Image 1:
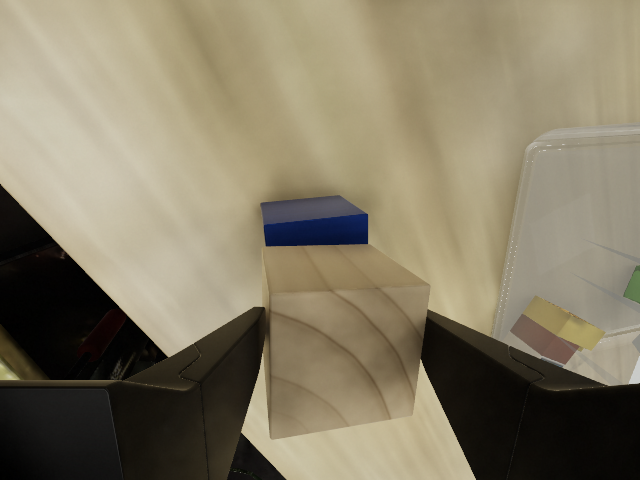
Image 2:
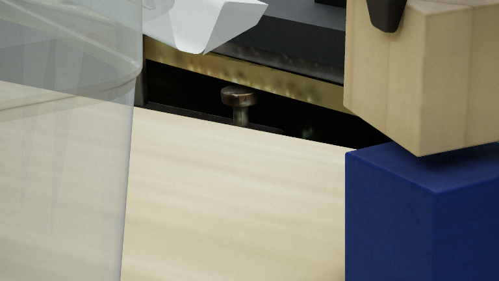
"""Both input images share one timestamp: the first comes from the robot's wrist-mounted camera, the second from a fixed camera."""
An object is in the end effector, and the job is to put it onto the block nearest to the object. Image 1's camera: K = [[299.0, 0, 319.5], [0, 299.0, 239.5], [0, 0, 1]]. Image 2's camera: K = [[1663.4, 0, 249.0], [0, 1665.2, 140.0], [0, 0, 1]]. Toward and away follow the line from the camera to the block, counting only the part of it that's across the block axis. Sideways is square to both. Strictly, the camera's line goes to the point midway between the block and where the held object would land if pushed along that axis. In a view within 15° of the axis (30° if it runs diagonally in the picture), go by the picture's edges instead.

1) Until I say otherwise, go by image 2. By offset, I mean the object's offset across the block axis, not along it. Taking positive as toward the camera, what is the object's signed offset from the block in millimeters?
-10 mm
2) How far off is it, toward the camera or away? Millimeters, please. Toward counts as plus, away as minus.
-10 mm
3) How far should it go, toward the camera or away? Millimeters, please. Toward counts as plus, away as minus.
+10 mm
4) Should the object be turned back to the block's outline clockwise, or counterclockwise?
counterclockwise
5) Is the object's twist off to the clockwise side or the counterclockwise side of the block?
clockwise
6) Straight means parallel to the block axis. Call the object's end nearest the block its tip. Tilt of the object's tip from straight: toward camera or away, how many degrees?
Away, 4°
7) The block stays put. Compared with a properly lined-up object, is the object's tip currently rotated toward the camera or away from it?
The tip is rotated 4° away from the camera.
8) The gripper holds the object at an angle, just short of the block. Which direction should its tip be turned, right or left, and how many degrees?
Right, 2 degrees
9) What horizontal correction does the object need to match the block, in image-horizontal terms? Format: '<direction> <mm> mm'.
right 2 mm
